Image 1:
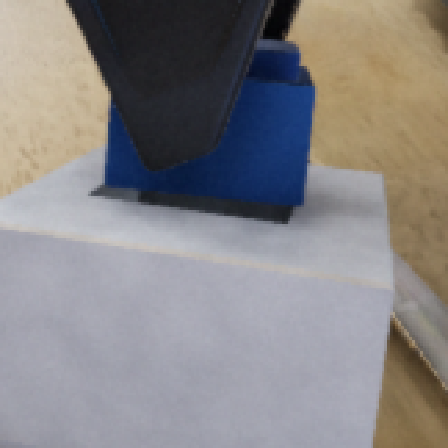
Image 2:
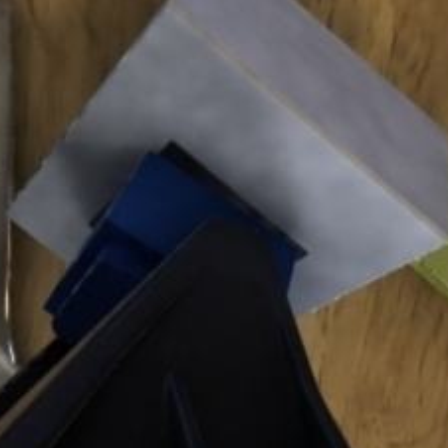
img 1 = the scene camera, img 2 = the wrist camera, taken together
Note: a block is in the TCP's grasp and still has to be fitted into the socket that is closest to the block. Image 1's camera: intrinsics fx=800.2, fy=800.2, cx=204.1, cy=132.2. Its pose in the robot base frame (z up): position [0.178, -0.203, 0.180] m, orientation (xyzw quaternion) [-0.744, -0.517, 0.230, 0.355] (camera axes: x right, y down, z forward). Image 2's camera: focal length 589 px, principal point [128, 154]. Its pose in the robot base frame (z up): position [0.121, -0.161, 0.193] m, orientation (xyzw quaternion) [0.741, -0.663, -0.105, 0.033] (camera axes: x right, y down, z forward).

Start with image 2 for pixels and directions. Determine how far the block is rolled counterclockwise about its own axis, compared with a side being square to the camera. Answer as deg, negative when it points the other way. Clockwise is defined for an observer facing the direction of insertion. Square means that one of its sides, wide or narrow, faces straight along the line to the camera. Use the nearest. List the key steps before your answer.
Across its leading end, its midline runs from [114, 199] to [250, 290]
Square to the camera, that would run from [109, 210] to [258, 280]
So it's rolled about 12° clockwise
So: -12
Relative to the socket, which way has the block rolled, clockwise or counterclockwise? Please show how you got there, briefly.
Across its leading end, its midline runs from [114, 199] to [250, 290]
Matched to the socket, that would run from [118, 193] to [244, 294]
So it's rolled about 7° counterclockwise
So: counterclockwise
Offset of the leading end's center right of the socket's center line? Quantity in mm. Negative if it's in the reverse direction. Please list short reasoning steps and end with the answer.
Leading end at [182, 244], socket at [188, 237]
Gap along the axis ≈ 2.3 mm
Pushed straight in, it lands at [185, 236]
Its miss has a component of 3.1 px left
Scale that way ≈ 5.1 px/mm
Offset = 3.1 / 5.1 = 0.6 mm
So: -0.6
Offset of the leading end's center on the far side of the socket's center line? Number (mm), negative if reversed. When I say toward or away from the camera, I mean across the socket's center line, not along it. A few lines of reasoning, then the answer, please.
Image 2: leading end at [182, 244], socket at [188, 237]
Image 1: leading end at [209, 174], socket at [205, 186]
Let g be the gap along the axis, d the offset away from image 2's camera, and s the offset to the right in image 2
s ≈ -0.6 mm
In image 2 it looks 1.8 mm out along the axis: 0.73 g + 0.69 d = 1.8
In image 1 it looks 2.3 mm out along the axis: 0.97 g + 0.24 d - 0.04 s = 2.3
Solving: g = 2.3 mm, d = 0.2 mm
So: 0.2
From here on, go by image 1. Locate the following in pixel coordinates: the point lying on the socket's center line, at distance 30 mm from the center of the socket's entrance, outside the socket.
[221, 17]
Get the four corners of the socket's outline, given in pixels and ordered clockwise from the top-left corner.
[86, 195], [142, 157], [304, 179], [287, 224]
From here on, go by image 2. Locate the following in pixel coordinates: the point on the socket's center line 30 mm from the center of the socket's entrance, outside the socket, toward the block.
[131, 361]
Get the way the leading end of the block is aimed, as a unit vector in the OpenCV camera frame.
[0.37, -0.56, 0.74]
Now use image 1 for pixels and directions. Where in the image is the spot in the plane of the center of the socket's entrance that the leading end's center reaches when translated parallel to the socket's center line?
[208, 186]
